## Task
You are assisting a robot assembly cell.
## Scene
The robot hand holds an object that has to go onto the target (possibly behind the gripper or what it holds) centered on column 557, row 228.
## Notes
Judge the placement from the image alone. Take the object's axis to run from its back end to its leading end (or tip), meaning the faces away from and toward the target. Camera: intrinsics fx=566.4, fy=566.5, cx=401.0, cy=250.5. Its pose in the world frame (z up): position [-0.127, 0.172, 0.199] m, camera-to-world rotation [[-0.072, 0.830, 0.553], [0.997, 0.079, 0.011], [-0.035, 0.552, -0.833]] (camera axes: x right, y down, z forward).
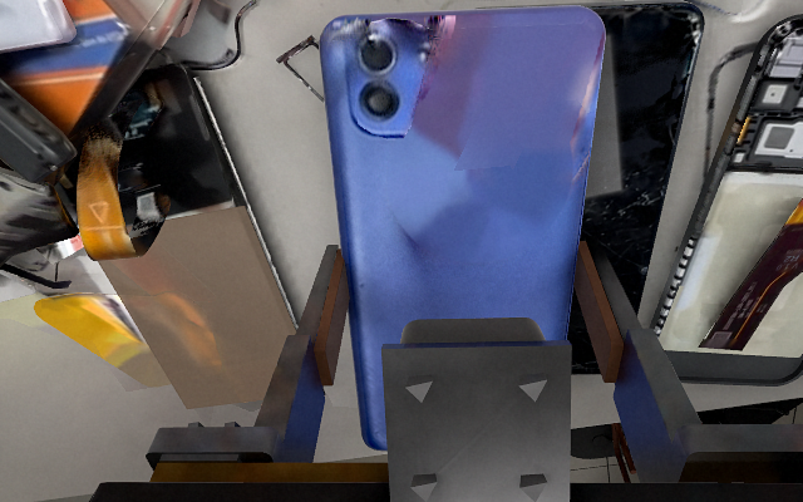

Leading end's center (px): (457, 268)
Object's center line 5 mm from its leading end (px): (458, 276)
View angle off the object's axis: 32 degrees
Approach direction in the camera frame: [0.03, -0.55, 0.83]
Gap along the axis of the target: 31.9 mm
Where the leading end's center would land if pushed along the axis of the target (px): (453, 220)
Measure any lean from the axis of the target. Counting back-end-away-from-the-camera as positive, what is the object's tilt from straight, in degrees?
-4 degrees
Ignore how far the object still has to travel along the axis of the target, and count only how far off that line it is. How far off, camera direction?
14.4 mm too close to the camera.
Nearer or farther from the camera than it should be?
nearer
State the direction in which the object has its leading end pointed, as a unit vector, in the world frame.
[0.06, 0.01, -1.00]
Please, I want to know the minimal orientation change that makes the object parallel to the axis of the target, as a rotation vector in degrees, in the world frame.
[-1, 4, 0]
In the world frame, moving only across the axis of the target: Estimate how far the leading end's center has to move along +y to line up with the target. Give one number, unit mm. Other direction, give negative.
40.4
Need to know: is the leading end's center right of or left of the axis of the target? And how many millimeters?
Left, 37.7 mm
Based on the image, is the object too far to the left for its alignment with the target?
Yes
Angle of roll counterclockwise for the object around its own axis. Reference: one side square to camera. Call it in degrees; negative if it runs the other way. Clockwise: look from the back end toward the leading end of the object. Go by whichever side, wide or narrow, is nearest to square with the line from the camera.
-4
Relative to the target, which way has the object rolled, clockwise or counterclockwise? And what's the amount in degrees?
0 degrees
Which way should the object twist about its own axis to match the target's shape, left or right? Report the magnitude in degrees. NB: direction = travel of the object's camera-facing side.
0 degrees
